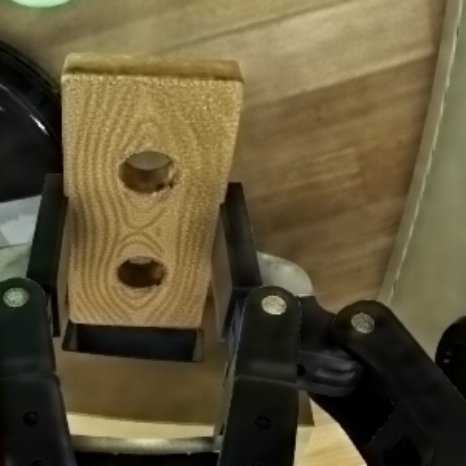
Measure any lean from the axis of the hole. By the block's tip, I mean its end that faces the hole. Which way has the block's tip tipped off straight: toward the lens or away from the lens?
Away from the lens, by 9.8°.
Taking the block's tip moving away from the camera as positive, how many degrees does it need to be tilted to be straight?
-9.8°
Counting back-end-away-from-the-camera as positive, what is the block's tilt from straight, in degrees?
-9.8 degrees
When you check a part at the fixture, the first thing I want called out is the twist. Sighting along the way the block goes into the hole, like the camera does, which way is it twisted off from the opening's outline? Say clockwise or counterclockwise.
counterclockwise
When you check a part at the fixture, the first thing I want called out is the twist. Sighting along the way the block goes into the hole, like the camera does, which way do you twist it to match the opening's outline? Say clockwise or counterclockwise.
clockwise
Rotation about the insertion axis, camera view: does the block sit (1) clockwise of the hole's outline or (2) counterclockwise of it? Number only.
2
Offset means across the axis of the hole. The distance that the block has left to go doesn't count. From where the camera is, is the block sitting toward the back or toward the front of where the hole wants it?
front
